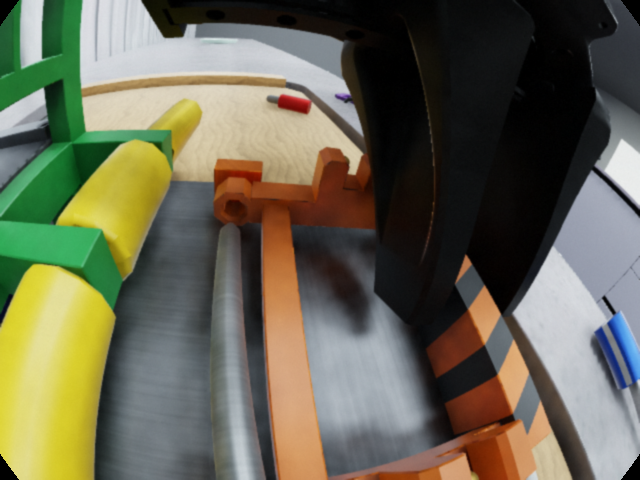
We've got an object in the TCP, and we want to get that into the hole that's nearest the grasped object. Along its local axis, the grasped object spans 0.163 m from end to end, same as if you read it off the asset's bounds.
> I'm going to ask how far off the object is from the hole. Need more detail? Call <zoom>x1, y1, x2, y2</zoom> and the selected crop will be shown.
<zoom>170, 180, 300, 310</zoom>
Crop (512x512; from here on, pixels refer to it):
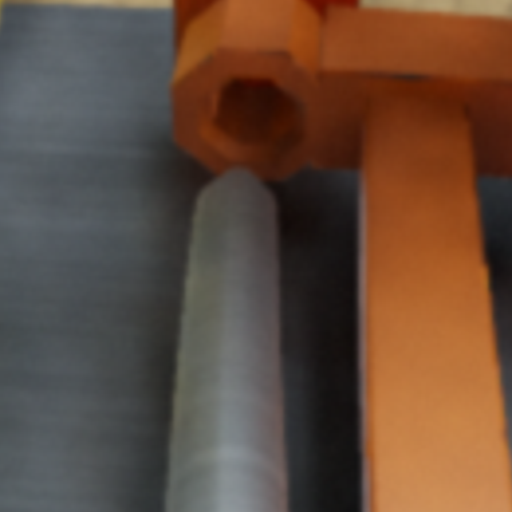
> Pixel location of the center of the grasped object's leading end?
(238, 180)
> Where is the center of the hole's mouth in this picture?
(251, 119)
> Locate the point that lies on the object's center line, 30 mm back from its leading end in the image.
(227, 436)
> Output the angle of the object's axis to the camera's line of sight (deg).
27 degrees
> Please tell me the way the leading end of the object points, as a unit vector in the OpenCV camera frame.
[-0.26, -0.49, 0.83]
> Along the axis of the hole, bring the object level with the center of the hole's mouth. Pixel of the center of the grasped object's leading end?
(244, 141)
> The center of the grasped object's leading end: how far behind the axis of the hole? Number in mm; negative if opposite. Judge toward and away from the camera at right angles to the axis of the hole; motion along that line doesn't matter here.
2
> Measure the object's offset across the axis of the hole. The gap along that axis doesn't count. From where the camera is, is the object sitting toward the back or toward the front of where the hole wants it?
back
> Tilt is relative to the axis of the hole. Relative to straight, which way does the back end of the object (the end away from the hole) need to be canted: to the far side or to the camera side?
Far side
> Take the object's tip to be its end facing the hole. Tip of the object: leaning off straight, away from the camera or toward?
Away
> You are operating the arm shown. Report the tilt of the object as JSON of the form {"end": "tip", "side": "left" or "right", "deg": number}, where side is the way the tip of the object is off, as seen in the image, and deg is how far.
{"end": "tip", "side": "left", "deg": 2}
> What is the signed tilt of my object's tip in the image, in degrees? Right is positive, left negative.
-2°
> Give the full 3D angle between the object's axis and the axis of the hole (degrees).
15 degrees
